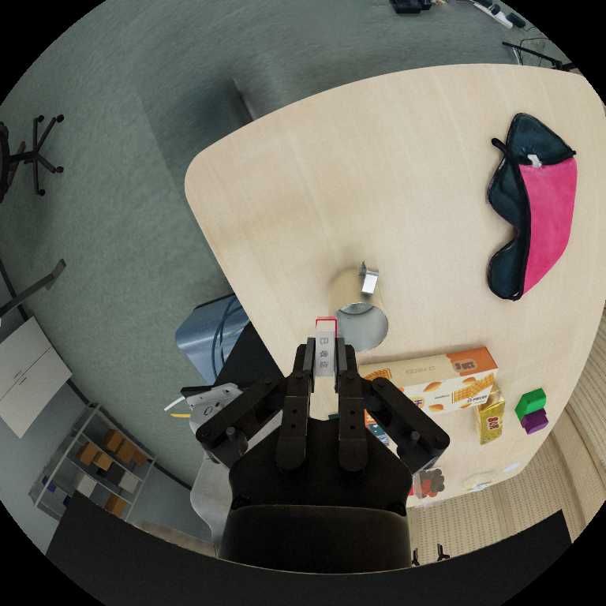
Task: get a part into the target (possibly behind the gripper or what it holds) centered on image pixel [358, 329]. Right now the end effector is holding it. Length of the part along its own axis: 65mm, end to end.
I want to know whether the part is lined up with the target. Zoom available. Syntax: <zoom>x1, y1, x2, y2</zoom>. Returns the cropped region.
<zoom>210, 240, 430, 460</zoom>
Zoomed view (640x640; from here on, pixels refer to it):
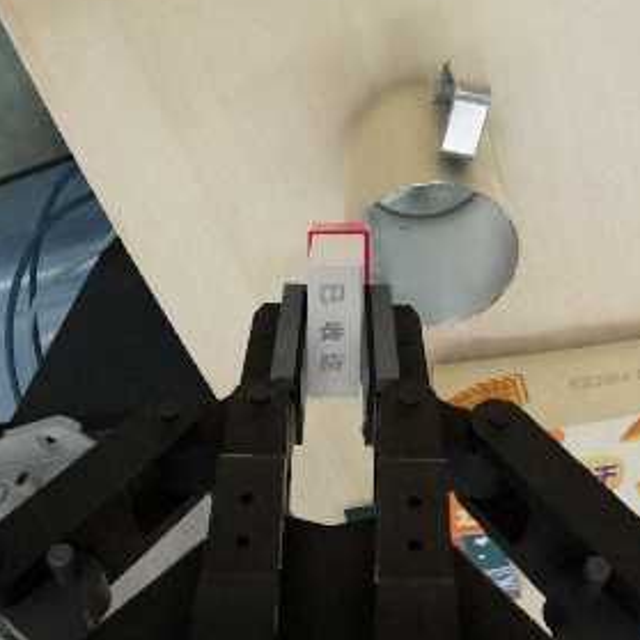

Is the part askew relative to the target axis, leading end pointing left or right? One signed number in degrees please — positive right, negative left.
-3

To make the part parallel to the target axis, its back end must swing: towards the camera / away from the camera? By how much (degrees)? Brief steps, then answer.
Leading end at (340, 281)
50 mm back along its center line: (336, 318)
If it were straight, that would be at (329, 394)
The difference has a component of 61.9 px towards the camera
At about 2.79 px/mm, that's 61.9 / 2.79 = 22.2 mm
Its back end leans asin(22.2 / 50) = 26° that way, so its leading end points away from the camera
So: 26 deg away

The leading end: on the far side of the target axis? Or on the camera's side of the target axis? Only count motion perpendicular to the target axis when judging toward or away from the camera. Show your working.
Leading end at (340, 281), target at (431, 260)
Gap along the axis ≈ 21.2 mm
Pushed straight in, it lands at (343, 243)
Its miss has a component of 17.5 px towards the camera
Scale that way ≈ 2.37 px/mm
Offset = 17.5 / 2.37 = 7.4 mm
So: camera's side

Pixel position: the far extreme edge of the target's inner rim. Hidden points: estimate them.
(428, 326)

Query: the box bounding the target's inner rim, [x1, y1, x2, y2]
[345, 184, 517, 325]

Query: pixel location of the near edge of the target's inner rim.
(434, 184)

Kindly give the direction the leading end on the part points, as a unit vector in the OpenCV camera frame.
[0.12, -0.06, 0.99]

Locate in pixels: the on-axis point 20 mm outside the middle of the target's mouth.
(434, 296)
